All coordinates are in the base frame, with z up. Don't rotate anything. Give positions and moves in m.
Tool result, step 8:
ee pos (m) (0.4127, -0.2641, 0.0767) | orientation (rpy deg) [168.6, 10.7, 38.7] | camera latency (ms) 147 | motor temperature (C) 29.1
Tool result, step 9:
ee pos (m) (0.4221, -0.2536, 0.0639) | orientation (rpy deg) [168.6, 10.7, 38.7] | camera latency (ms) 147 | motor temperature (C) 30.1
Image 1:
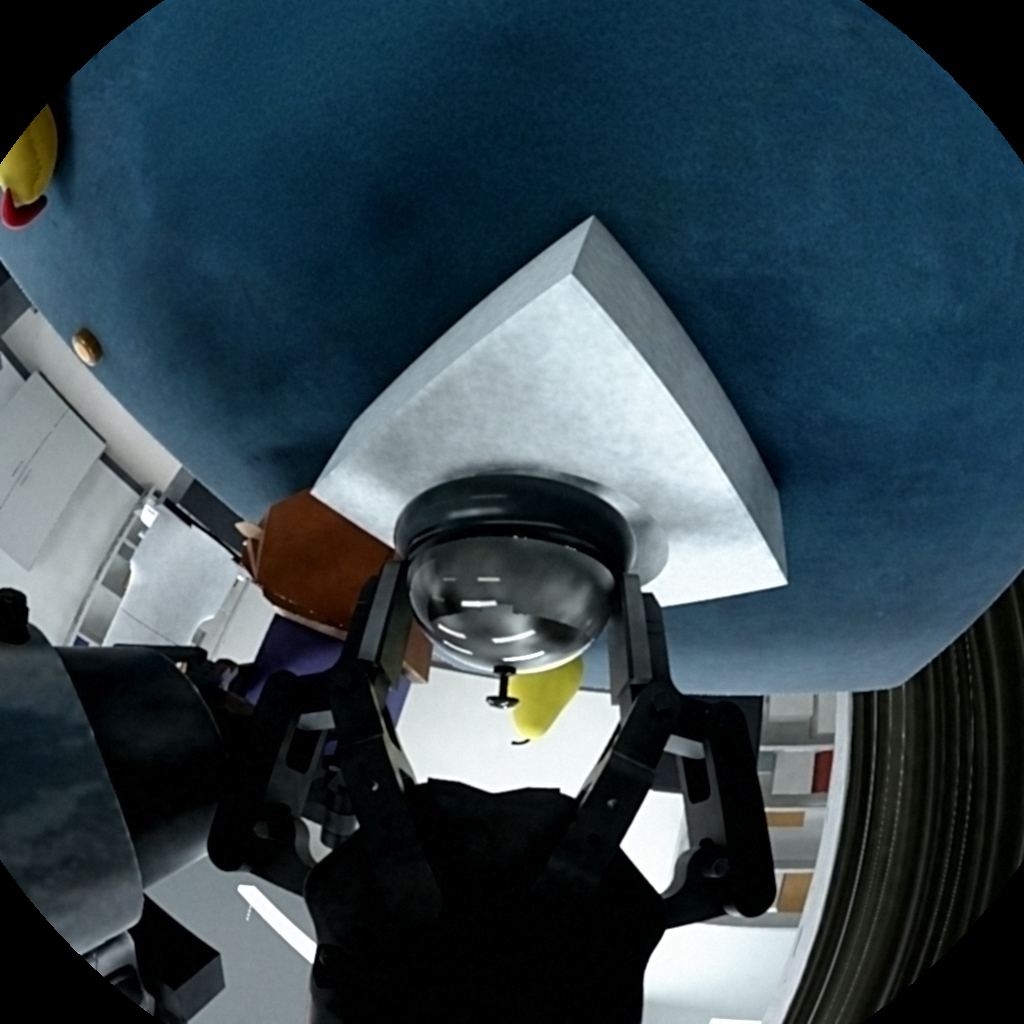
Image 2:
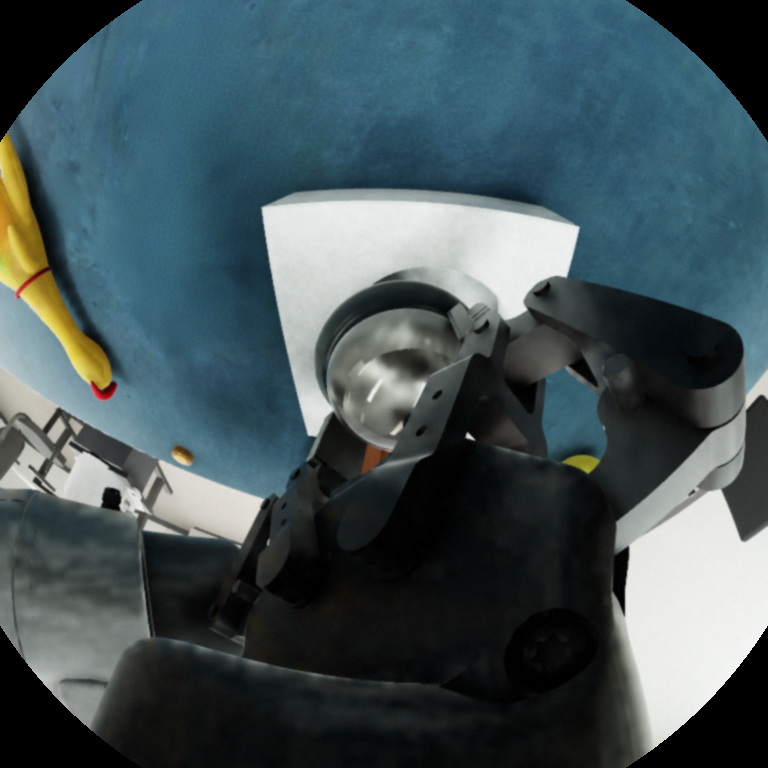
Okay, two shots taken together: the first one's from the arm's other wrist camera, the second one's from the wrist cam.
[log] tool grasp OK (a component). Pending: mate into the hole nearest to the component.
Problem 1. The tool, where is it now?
(0.4221, -0.2536, 0.0639)

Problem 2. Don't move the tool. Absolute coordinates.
(0.4221, -0.2536, 0.0639)

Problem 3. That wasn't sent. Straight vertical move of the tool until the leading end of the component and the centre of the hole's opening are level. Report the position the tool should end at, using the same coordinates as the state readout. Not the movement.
(0.4221, -0.2536, 0.0559)

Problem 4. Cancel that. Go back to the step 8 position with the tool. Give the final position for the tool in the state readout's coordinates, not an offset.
(0.4127, -0.2641, 0.0767)
